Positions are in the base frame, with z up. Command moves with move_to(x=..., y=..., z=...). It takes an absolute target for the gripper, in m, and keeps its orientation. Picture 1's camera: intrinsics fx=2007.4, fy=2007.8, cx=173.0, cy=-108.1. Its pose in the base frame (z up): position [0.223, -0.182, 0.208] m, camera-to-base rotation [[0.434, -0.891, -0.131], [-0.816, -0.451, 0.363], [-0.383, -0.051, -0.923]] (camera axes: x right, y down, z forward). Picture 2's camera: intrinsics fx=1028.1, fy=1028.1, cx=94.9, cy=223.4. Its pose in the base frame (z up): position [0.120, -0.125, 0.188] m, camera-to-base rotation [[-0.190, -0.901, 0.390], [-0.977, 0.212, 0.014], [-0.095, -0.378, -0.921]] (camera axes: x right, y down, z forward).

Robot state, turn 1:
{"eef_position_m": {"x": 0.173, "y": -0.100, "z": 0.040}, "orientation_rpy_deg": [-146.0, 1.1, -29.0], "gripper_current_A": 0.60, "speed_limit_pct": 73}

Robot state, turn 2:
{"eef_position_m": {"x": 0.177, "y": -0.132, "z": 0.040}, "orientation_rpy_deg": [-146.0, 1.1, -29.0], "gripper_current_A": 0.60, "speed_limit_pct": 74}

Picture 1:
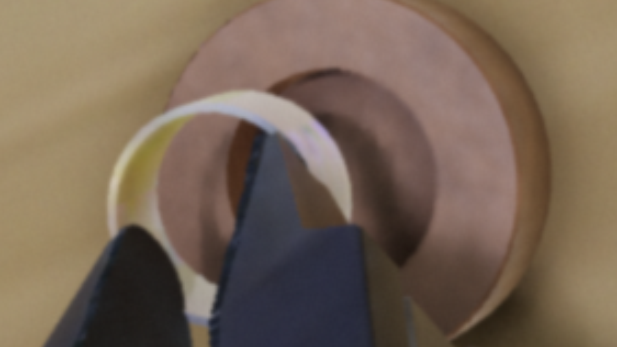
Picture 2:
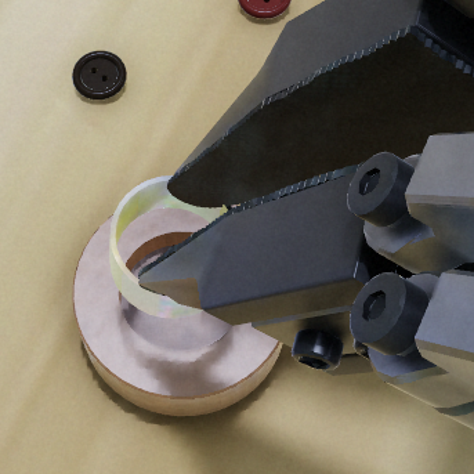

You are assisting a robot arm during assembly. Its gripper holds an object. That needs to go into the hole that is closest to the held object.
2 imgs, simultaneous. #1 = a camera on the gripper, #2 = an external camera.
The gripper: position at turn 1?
{"x": 0.173, "y": -0.100, "z": 0.040}

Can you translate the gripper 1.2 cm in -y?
move_to(x=0.177, y=-0.144, z=0.040)

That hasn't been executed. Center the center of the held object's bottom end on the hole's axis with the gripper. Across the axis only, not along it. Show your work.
Now at {"x": 0.177, "y": -0.132, "z": 0.040}
Move by {"x": 0.001, "y": -0.001, "z": 0.000}
x: 0.177 + 0.001 = 0.178
y: -0.132 - 0.001 = -0.133
z: 0.040 + 0.000 = 0.040
Final answer: move_to(x=0.178, y=-0.133, z=0.040)
